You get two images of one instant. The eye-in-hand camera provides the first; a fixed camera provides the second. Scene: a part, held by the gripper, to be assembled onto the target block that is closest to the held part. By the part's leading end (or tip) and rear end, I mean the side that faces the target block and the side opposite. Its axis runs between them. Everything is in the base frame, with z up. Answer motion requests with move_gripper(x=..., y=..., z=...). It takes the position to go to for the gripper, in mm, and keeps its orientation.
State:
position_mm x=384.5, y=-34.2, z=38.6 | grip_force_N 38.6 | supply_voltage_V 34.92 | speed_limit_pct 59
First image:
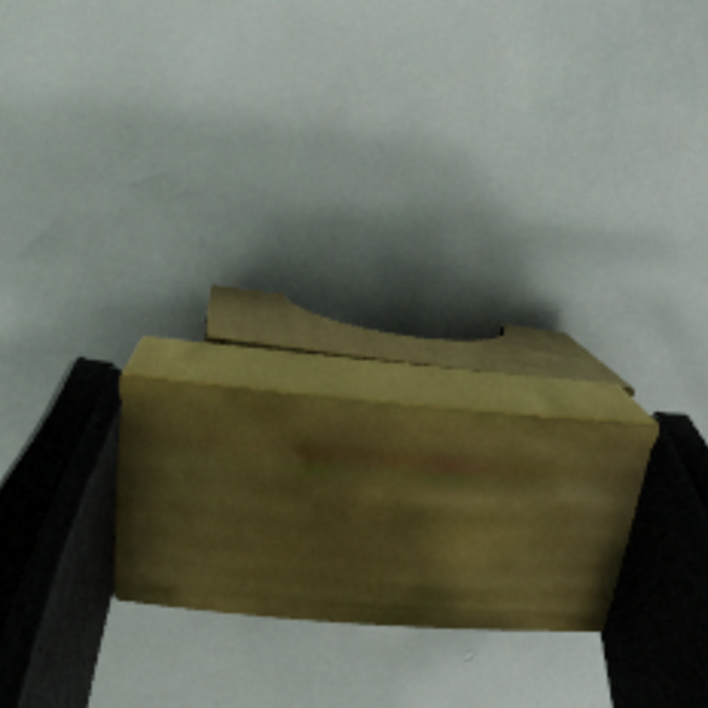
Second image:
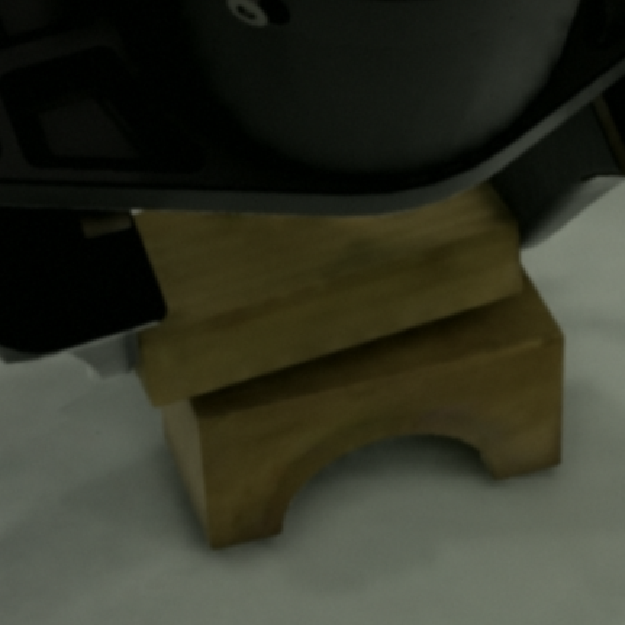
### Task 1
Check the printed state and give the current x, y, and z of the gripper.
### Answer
x=384.5, y=-34.2, z=38.6

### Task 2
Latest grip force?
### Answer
38.6 N
